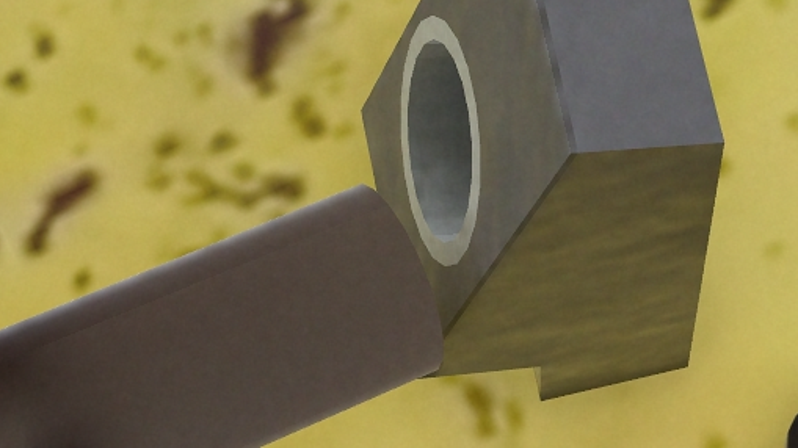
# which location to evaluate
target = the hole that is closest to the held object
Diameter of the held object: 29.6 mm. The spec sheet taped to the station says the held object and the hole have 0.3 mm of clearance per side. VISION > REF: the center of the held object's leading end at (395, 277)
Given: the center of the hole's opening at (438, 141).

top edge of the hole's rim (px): (431, 39)
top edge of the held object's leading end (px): (359, 183)
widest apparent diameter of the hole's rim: 202 px
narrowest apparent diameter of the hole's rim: 63 px
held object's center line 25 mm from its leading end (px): (242, 342)
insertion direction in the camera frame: [0.93, -0.06, 0.36]
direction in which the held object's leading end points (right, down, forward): [0.86, -0.35, 0.37]
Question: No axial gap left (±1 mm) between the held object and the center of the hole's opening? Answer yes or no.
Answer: no
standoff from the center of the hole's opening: 0.87 cm
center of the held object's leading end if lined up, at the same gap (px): (383, 144)
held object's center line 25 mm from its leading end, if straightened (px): (230, 292)
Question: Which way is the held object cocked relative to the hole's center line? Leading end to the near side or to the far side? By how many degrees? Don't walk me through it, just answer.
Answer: 1° to the far side
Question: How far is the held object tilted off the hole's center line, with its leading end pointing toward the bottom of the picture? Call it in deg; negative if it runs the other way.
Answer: -17
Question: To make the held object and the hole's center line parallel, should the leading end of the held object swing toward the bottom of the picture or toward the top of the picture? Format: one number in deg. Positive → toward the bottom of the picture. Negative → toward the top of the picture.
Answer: 17
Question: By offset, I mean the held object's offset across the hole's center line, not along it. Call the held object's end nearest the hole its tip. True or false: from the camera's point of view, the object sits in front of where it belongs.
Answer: True
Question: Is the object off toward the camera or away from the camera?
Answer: toward the camera
